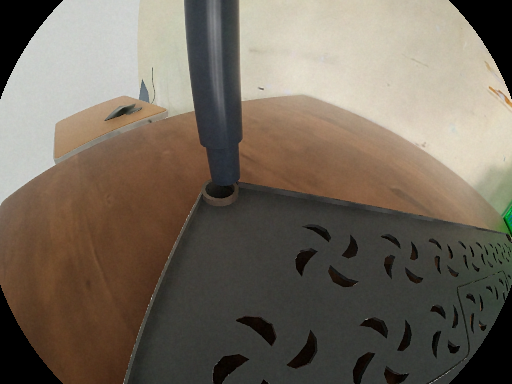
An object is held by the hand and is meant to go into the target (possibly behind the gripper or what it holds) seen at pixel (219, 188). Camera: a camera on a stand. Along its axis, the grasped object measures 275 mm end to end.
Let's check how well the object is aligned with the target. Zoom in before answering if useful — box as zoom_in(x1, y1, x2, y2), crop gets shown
zoom_in(170, 60, 350, 240)
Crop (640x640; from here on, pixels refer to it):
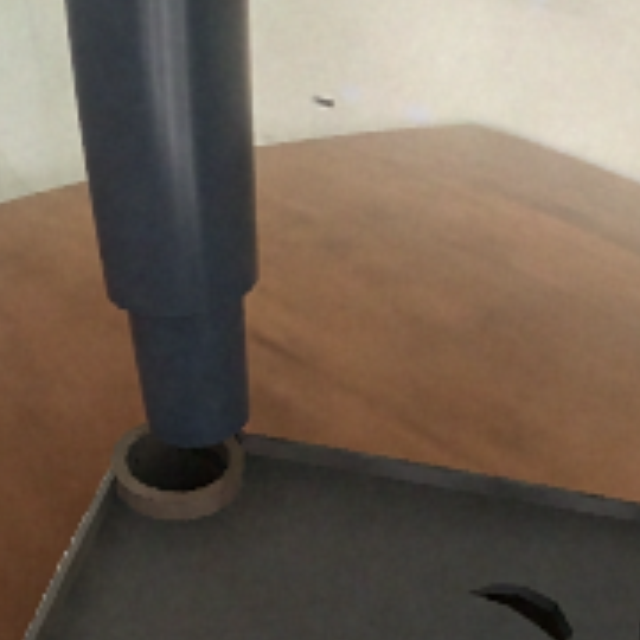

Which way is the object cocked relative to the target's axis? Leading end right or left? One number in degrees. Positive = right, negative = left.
7

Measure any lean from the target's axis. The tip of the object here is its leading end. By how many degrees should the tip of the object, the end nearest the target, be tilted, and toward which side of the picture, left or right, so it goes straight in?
7° to the left

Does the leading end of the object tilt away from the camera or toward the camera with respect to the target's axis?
Away
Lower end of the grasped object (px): [198, 412]
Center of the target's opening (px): [177, 456]
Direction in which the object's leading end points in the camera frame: [0.00, 0.72, 0.70]
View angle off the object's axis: 51°

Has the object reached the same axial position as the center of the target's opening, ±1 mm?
No
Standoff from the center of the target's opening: 6 mm
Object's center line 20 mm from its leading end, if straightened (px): [203, 256]
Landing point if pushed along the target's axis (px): [197, 453]
